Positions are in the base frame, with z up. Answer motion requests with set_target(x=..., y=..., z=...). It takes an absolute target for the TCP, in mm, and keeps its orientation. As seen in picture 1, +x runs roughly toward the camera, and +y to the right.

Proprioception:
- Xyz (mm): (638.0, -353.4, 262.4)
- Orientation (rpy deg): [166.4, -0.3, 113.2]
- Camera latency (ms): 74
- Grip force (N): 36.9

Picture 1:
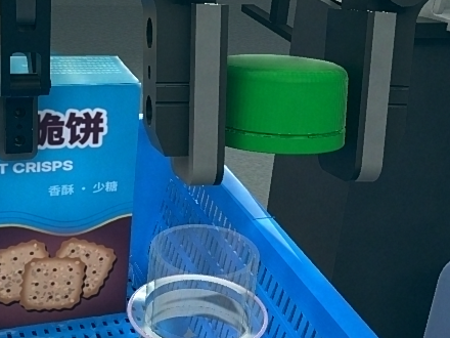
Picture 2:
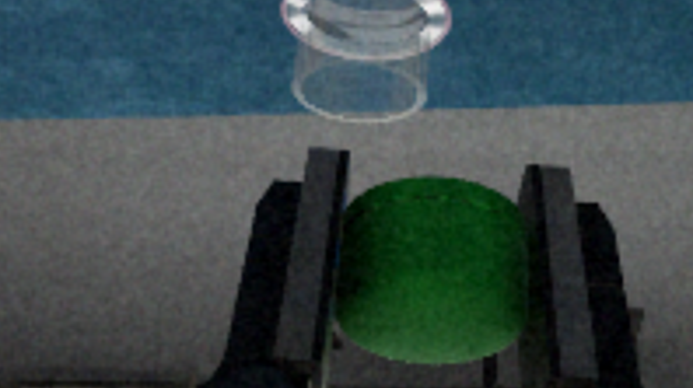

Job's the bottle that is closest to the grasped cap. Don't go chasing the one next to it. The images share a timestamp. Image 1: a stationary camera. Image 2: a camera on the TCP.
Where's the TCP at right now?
(638.0, -353.4, 262.4)

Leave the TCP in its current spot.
set_target(x=638.0, y=-353.4, z=262.4)
